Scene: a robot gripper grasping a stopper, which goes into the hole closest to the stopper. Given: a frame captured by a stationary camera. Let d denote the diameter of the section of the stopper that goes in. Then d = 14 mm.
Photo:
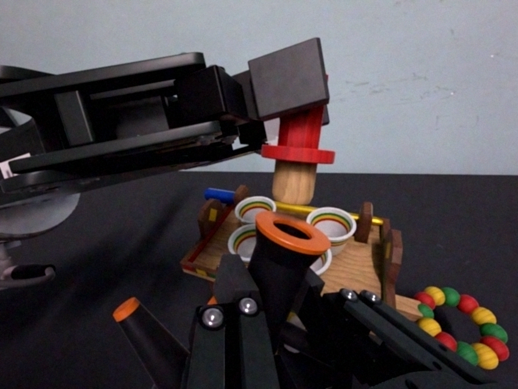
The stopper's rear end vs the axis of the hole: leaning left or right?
Left

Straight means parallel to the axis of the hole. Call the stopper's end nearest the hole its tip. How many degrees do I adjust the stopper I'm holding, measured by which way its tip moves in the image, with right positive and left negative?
-13.2°

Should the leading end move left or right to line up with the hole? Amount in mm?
Right, 3.8 mm
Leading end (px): (291, 200)
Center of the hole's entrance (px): (292, 227)
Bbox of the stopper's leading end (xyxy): [272, 196, 310, 205]
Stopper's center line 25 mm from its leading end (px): (300, 125)
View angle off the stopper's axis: 77.2°
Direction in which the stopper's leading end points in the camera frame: [-0.09, 0.97, 0.21]
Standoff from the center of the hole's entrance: 8.9 mm
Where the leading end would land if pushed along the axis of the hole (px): (282, 223)
